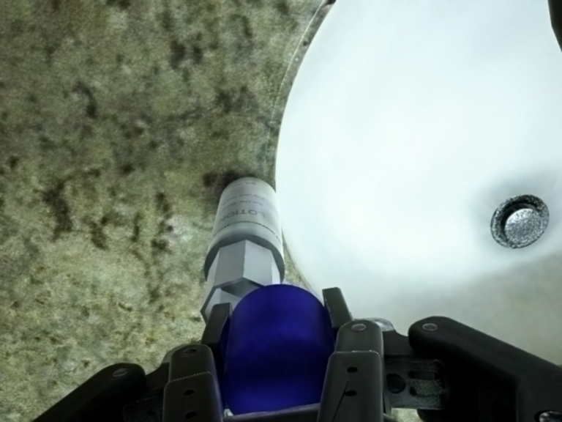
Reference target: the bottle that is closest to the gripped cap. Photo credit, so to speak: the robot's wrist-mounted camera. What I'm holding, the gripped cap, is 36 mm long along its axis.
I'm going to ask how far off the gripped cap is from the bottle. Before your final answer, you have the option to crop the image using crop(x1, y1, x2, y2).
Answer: crop(150, 190, 380, 420)
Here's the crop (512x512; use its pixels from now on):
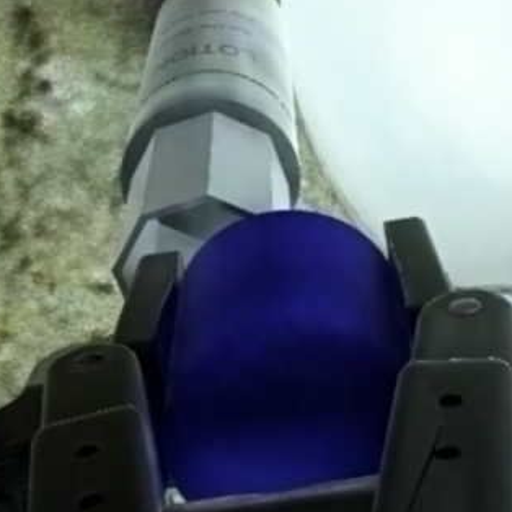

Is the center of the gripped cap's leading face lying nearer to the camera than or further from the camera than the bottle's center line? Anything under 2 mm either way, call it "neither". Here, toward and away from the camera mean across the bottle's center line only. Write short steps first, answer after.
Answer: Leading end at (288, 309), bottle at (204, 276)
Gap along the axis ≈ 7.7 mm
Pushed straight on, it lands at (286, 282)
Its miss has a component of 7.2 px further from the camera
Scale that way ≈ 5.1 px/mm
Offset = 7.2 / 5.1 = 1.4 mm
So: neither

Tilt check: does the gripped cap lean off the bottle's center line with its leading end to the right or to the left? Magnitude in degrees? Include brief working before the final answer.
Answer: Leading end at (288, 309)
30 mm back along its center line: (293, 436)
If it were straight, that would be at (297, 440)
The difference has a component of 4.9 px to the left
At about 7.42 px/mm, that's 4.9 / 7.42 = 0.7 mm
Its rear end leans asin(0.7 / 30) = 1° that way, so its leading end points to the right
So: 1 degree right

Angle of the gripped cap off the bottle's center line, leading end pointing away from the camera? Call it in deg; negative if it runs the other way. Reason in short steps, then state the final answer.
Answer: If it were straight, the gripped cap would be seen about 35° from end-on
It's seen about 34° from end-on
Its rear end leans 35 - 34 = 1° nearer to the camera, so its leading end points further from the camera
So: +1
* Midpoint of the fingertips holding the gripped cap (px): (289, 289)
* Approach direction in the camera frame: [-0.04, -0.36, 0.93]
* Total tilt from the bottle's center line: 2 degrees
